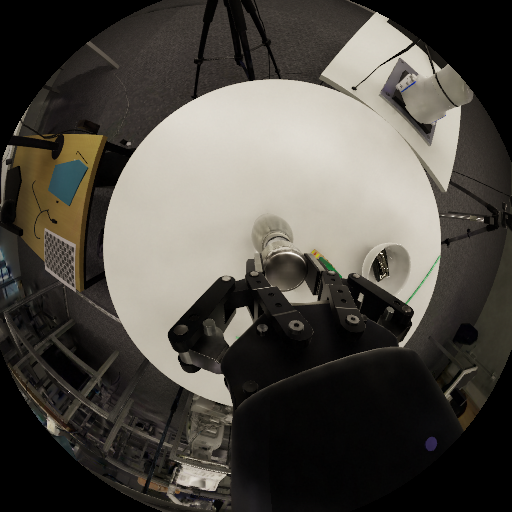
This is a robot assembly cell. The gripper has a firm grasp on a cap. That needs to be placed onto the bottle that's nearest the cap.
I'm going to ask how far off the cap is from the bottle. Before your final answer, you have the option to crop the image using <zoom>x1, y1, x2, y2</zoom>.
<zoom>230, 210, 330, 310</zoom>
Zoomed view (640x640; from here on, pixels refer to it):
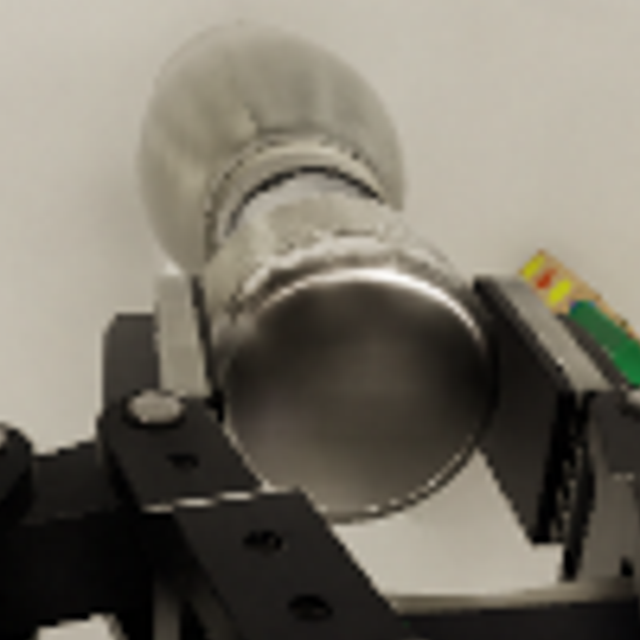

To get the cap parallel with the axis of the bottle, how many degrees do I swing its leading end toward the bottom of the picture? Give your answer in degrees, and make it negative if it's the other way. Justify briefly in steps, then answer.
Leading end at [323, 321]
20 mm back along its center line: [350, 382]
If it were straight, that would be at [341, 363]
The difference has a component of 19.8 px toward the bottom of the picture
At about 7.39 px/mm, that's 19.8 / 7.39 = 2.7 mm
Its tail end leans asin(2.7 / 20) = 8° that way, so its leading end points toward the top of the picture
Final answer: 8
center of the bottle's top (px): [311, 257]
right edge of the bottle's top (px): [402, 257]
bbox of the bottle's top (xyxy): [220, 166, 401, 345]
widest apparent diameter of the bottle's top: 185 px
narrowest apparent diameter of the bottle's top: 177 px
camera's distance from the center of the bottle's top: 20.9 cm
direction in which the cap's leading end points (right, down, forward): [-0.06, -0.37, 0.93]
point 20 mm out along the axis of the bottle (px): [325, 284]

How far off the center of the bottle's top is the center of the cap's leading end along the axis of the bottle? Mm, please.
Can't tell exactly when looking along the axis: roughly 31 to 53 mm. A look from the side would help.
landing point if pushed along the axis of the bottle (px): [298, 265]
